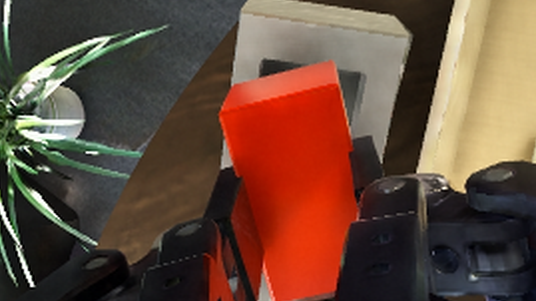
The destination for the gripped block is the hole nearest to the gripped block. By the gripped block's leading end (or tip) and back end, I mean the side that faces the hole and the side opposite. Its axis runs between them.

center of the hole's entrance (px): [297, 165]
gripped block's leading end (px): [306, 172]
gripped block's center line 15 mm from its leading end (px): [305, 191]
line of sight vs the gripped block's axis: 20°
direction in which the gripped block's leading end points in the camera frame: [0.08, -0.36, 0.93]
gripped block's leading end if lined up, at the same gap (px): [296, 178]
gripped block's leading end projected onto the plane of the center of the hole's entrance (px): [307, 160]
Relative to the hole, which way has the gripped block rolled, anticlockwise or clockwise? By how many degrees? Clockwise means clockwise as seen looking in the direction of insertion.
23° anticlockwise
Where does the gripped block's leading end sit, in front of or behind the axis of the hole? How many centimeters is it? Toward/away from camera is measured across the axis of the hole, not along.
0.2 cm in front
